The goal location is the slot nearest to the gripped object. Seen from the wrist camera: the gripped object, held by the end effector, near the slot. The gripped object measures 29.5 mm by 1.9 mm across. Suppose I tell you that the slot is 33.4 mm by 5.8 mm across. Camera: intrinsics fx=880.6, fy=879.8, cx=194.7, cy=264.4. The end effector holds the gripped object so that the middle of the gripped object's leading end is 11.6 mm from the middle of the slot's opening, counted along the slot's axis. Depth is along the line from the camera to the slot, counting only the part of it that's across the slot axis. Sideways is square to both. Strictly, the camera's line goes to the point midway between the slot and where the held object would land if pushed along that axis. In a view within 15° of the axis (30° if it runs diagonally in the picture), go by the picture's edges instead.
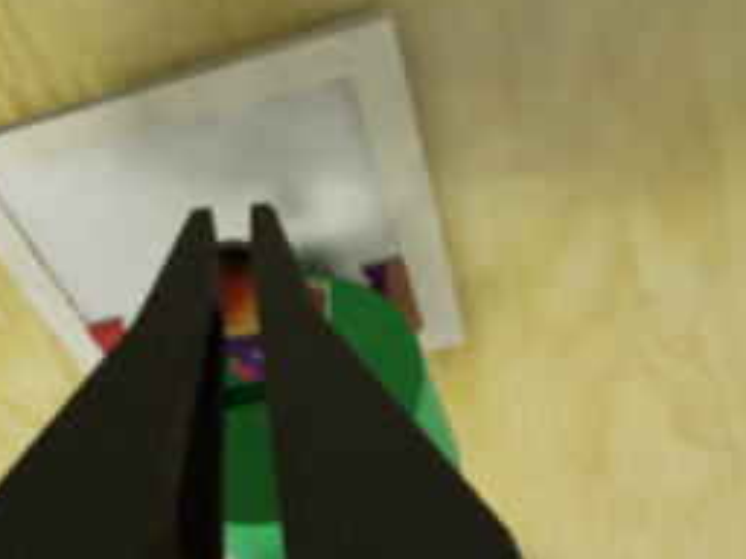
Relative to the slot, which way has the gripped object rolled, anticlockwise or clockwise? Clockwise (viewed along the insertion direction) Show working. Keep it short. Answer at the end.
Across its leading end, its midline runs from (241, 375) to (274, 378)
Matched to the slot, that would run from (241, 378) to (274, 375)
So it's rolled about 13° clockwise
Answer: clockwise
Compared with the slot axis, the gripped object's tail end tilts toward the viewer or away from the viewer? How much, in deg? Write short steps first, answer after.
Leading end at (258, 376)
50 mm back along its center line: (236, 245)
If it were straight, that would be at (158, 218)
The difference has a component of 52.2 px toward the viewer
At about 3.79 px/mm, that's 52.2 / 3.79 = 13.8 mm
Its tail end leans asin(13.8 / 50) = 16° that way, so its leading end points away from the viewer
Answer: 16° toward
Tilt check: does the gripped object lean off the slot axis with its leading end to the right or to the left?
left
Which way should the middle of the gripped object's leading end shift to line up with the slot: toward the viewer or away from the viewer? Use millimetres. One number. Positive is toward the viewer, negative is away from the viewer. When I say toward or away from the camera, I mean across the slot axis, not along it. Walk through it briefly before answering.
Leading end at (258, 376), slot at (275, 387)
Gap along the axis ≈ 11.6 mm
Pushed straight in, it lands at (276, 406)
Its miss has a component of 16.5 px toward the viewer
Scale that way ≈ 3.58 px/mm
Offset = 16.5 / 3.58 = 4.6 mm
Answer: -4.6
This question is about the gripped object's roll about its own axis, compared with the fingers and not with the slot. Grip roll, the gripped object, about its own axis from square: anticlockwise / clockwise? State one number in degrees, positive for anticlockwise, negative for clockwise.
-11
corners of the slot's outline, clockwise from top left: (206, 393), (346, 359), (349, 381), (206, 414)
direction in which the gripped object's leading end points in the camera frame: [0.13, 0.54, 0.83]
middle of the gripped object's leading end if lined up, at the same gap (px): (257, 358)
